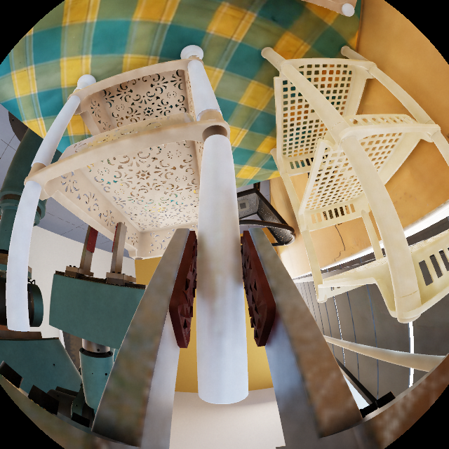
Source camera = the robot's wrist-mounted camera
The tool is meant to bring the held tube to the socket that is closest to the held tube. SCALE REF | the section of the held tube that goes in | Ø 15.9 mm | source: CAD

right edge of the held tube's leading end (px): (230, 142)
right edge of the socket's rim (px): (227, 132)
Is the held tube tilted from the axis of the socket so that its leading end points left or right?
right
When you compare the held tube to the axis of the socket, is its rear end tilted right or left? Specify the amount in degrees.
left, 8°
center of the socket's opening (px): (214, 134)
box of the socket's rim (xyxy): [201, 124, 227, 143]
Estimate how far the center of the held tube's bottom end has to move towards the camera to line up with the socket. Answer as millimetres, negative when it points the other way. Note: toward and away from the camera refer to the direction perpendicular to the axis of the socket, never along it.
-3.9
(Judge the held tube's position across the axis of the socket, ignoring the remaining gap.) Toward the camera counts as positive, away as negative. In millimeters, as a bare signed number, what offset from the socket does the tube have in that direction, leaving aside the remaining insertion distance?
3.9
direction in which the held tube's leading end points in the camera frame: [-0.03, -0.89, 0.45]
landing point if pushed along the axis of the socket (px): (213, 130)
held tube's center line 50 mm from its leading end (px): (218, 220)
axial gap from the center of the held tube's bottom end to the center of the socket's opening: 13.2 mm
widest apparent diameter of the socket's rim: 26 px
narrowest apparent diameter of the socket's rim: 19 px
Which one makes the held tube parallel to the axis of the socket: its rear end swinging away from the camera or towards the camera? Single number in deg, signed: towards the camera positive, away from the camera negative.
-6
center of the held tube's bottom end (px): (217, 144)
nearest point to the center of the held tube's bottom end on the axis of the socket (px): (218, 148)
